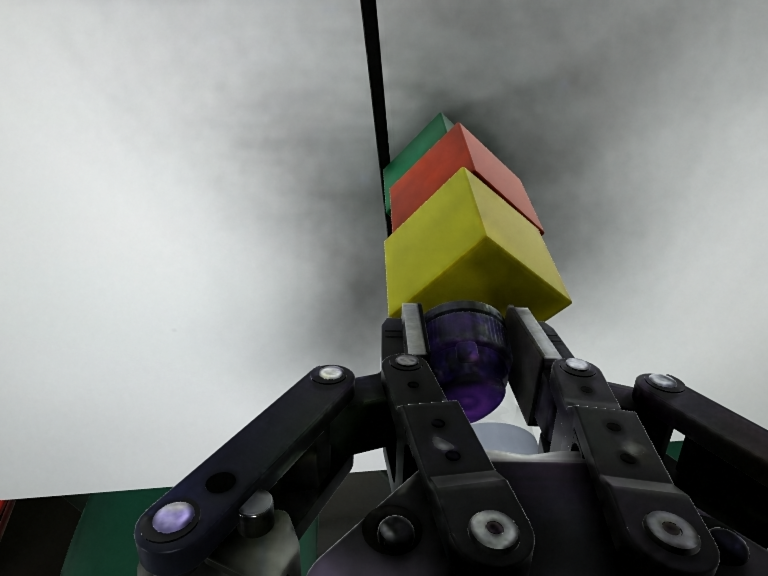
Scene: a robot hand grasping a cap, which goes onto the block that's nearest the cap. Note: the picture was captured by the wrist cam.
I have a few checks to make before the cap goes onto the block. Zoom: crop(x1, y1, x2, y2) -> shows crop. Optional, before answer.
crop(230, 0, 680, 450)
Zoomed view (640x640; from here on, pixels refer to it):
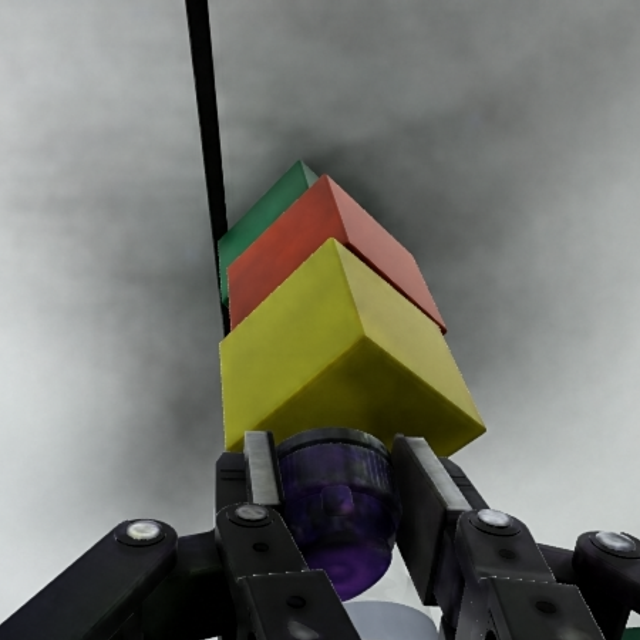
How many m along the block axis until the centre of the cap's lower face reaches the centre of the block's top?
0.015 m
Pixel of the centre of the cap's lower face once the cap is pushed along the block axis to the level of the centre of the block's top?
[318, 430]
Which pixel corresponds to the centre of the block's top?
[356, 442]
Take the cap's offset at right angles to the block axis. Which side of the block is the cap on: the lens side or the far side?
the lens side
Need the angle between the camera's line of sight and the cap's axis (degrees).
49°
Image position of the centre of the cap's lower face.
[326, 471]
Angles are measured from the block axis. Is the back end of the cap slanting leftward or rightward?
It slants leftward.
